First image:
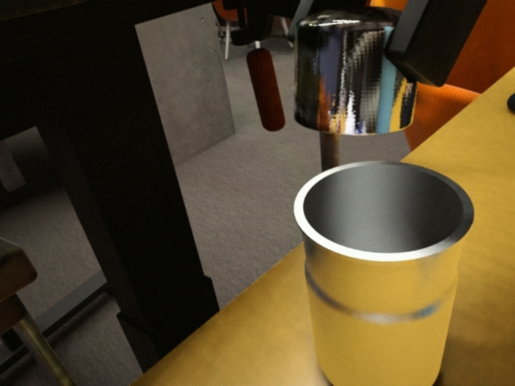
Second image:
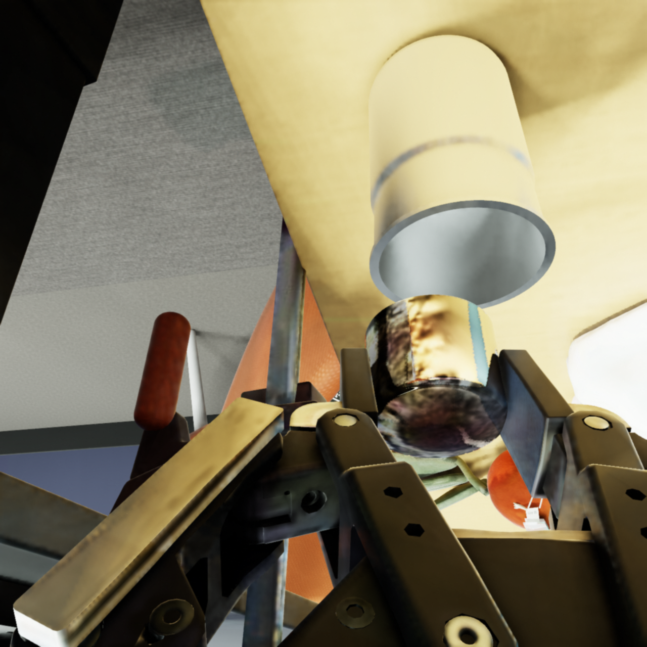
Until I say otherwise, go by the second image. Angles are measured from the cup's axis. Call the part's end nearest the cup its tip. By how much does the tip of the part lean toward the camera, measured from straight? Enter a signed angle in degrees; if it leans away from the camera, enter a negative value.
-10°
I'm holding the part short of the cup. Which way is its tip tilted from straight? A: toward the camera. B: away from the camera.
B
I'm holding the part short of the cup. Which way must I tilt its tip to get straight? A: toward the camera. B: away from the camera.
A
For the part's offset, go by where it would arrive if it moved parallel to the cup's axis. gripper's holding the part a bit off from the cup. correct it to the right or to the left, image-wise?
to the right
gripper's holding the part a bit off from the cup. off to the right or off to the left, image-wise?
to the left
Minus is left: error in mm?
-12.0 mm
